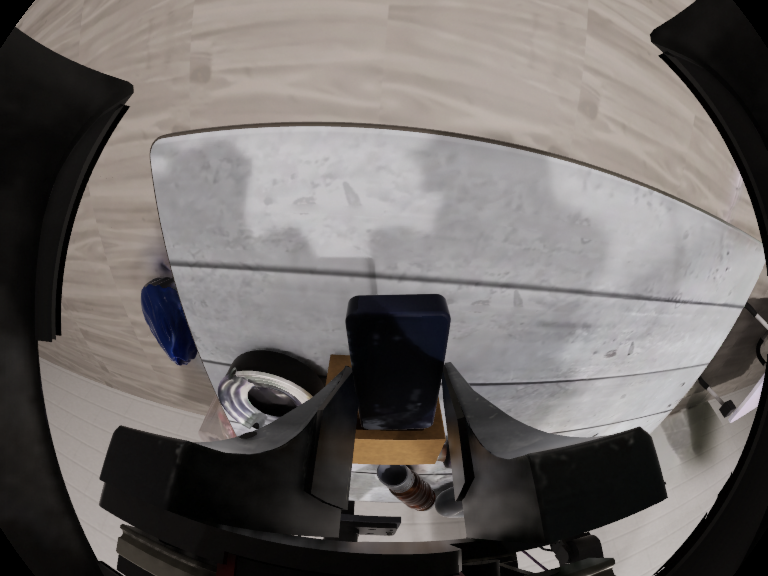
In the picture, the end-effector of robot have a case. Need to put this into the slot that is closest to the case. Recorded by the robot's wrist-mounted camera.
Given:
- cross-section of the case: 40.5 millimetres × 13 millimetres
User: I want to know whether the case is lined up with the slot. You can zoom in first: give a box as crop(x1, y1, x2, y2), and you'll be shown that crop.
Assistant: crop(290, 250, 540, 500)
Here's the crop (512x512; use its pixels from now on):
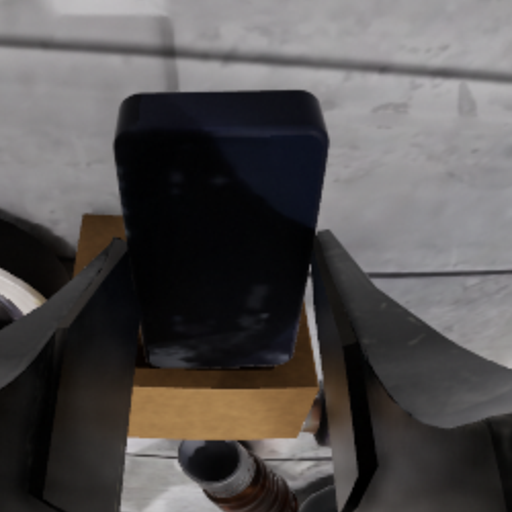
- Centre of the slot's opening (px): (202, 350)
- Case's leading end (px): (218, 349)
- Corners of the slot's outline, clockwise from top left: (132, 328), (270, 331), (275, 370), (129, 367)
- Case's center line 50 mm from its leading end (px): (220, 237)
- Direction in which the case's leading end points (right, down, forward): [0.02, 0.82, 0.58]
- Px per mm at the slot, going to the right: 3.5
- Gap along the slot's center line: 4.6 mm
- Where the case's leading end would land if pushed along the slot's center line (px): (217, 358)
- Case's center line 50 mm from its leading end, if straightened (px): (240, 229)
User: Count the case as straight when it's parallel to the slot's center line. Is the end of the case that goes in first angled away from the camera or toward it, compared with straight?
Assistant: away
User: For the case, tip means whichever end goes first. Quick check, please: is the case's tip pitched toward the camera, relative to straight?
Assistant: No
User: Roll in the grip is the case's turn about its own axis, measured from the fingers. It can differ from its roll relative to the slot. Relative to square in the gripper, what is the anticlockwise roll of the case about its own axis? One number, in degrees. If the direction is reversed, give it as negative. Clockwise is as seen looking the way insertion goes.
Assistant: 2
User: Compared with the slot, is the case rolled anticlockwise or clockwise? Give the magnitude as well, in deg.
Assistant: Clockwise, 1°
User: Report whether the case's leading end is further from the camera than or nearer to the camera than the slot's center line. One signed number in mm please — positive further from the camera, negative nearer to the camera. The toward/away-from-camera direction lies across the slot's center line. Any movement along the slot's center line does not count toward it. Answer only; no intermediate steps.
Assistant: -2.0
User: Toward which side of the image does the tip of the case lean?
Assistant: Right
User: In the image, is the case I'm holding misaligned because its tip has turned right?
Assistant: Yes
